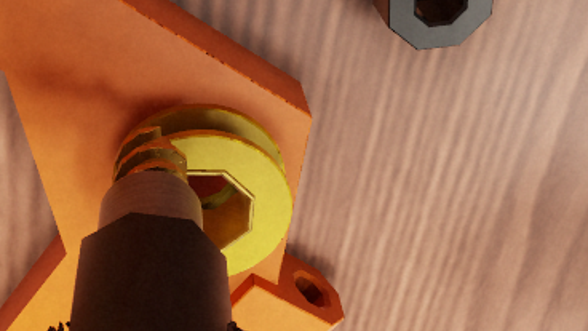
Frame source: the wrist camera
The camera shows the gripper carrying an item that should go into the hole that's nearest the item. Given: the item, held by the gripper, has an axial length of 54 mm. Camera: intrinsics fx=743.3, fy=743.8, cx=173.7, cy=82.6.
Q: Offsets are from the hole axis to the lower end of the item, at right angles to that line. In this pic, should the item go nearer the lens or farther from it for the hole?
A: Farther

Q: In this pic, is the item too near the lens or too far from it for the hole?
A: Too near

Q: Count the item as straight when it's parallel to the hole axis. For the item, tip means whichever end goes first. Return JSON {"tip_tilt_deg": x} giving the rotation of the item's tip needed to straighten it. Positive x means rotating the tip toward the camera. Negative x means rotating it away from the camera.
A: {"tip_tilt_deg": -3}

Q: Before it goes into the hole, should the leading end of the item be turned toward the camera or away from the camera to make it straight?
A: away

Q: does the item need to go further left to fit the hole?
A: no

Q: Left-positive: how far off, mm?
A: 8.4 mm
